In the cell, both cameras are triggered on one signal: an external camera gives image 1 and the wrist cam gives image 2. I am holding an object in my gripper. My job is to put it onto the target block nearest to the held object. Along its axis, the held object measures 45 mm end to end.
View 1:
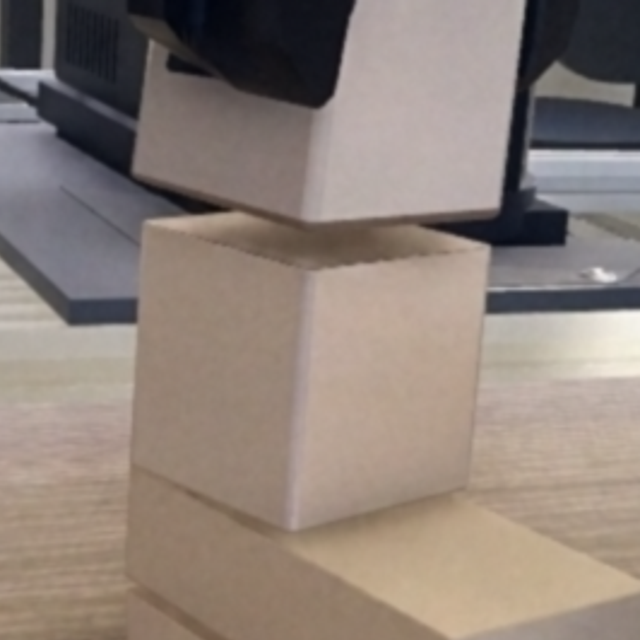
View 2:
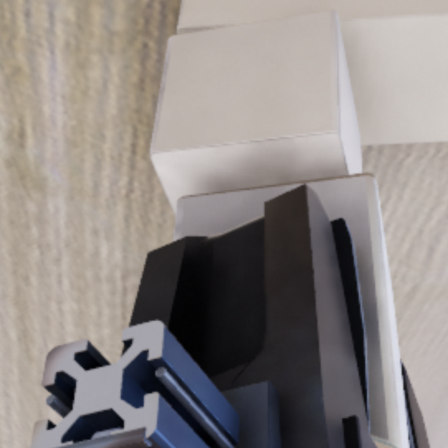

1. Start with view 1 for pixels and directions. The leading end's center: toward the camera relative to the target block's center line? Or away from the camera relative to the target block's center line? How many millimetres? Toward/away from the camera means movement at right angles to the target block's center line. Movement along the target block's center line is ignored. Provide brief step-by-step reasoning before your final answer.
View 1: leading end at [314, 199], target block at [319, 232]
View 2: leading end at [290, 248], target block at [264, 210]
Let g be the gap along the axis, d the offset away from view 1's camera, and s the offset to the right in view 1
s ≈ -0.8 mm
In view 1 it looks 3.7 mm out along the axis: 0.98 g + 0.19 d = 3.7
In view 2 it looks 4.3 mm across the axis (right is positive): -0.87 d + 0.5 s = 4.3
Solving: g = 4.8 mm, d = -5.4 mm
So: toward, 5.4 mm
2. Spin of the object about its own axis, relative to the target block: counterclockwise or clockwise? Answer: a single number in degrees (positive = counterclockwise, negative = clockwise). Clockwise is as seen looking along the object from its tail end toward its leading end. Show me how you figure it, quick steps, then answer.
Across its leading end, its midline runs from [209, 206] to [409, 193]
Matched to the target block, that would run from [210, 206] to [408, 193]
So it's rolled about 1° clockwise
So: -1
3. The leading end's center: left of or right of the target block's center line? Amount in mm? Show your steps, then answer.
Leading end at [314, 199], target block at [319, 232]
Gap along the axis ≈ 4.8 mm
Pushed straight on, it lands at [311, 241]
Its miss has a component of 7.4 px left
Scale that way ≈ 8.69 px/mm
Offset = 7.4 / 8.69 = 0.9 mm
So: left, 0.9 mm
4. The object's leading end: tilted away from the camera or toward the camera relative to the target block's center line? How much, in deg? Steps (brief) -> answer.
If it were straight, the object would be seen about 80° from end-on
It's seen about 80° from end-on
Its tail end leans 80 - 80 = 0°
So: 0°
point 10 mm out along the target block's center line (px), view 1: [325, 147]
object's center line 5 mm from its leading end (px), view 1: [318, 155]
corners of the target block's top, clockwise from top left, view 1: [138, 220], [330, 201], [499, 245], [305, 270]
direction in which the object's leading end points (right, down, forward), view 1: [-0.10, 0.96, 0.28]
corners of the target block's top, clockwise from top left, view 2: [146, 152], [340, 128], [366, 261], [201, 278]
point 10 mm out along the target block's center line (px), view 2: [262, 259]
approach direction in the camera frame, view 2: [-0.01, -0.78, 0.63]
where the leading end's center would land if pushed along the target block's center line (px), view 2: [290, 226]
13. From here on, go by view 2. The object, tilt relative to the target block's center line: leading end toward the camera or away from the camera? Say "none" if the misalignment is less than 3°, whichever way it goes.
none
